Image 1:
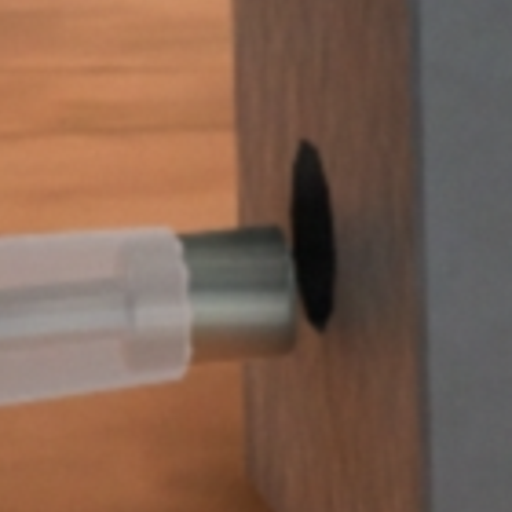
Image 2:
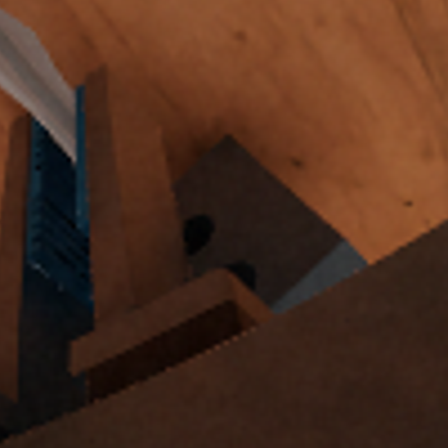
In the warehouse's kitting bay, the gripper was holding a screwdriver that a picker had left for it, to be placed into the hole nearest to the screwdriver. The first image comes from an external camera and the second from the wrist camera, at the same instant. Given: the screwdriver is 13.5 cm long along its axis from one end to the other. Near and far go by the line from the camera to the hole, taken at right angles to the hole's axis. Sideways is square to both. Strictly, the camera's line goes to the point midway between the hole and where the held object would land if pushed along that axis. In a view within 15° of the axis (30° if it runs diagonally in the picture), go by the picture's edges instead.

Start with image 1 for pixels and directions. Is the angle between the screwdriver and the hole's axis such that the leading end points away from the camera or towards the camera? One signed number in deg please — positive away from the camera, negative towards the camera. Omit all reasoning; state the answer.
-2
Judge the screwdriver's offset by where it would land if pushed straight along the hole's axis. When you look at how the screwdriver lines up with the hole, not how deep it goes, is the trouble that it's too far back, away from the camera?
No
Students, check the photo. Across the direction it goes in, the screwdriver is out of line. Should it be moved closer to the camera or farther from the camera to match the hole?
Farther
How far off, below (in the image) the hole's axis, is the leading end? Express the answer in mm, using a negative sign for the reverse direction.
3.5
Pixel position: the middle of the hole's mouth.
(312, 235)
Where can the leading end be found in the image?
(286, 290)
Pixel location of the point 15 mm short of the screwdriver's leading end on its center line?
(60, 314)
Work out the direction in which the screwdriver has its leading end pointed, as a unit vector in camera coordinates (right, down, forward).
[0.96, -0.05, 0.27]
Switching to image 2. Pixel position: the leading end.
(171, 233)
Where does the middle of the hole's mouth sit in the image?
(192, 235)
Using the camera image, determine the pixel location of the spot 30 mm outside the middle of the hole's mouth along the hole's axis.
(117, 160)
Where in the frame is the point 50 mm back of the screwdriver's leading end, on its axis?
(45, 93)
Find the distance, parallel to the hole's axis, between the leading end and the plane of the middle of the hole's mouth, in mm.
2.7 mm
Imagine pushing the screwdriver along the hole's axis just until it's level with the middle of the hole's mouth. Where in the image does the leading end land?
(177, 239)
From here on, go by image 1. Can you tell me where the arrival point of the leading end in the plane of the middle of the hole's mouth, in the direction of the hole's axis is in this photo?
(326, 286)
